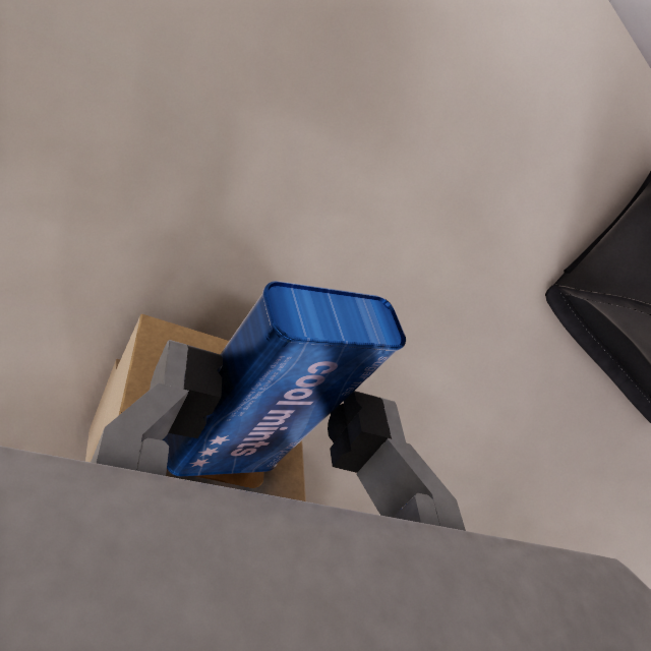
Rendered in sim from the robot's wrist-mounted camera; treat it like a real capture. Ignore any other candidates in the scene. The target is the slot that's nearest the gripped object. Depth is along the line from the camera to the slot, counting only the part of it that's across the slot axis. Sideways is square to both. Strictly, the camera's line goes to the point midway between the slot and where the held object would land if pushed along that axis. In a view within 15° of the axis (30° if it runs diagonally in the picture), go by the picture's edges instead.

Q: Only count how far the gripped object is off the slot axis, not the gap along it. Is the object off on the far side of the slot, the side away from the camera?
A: Yes
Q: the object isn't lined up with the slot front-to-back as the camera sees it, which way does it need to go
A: forward, toward the camera
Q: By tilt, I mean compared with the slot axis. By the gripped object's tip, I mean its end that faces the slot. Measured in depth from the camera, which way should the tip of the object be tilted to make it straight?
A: Toward the camera
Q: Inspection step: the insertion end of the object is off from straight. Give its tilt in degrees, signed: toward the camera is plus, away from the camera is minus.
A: -6°
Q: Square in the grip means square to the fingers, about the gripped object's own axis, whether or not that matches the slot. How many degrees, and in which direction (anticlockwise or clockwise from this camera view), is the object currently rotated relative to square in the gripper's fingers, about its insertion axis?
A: 15°, anticlockwise
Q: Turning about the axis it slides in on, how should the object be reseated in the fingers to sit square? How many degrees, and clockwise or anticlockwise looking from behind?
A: 15 degrees clockwise
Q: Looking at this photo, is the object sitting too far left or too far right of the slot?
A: It's sitting too far right.
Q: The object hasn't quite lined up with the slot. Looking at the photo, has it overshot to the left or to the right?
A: It has overshot to the right.
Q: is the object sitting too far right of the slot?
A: yes
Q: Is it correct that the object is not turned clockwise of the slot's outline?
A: Yes
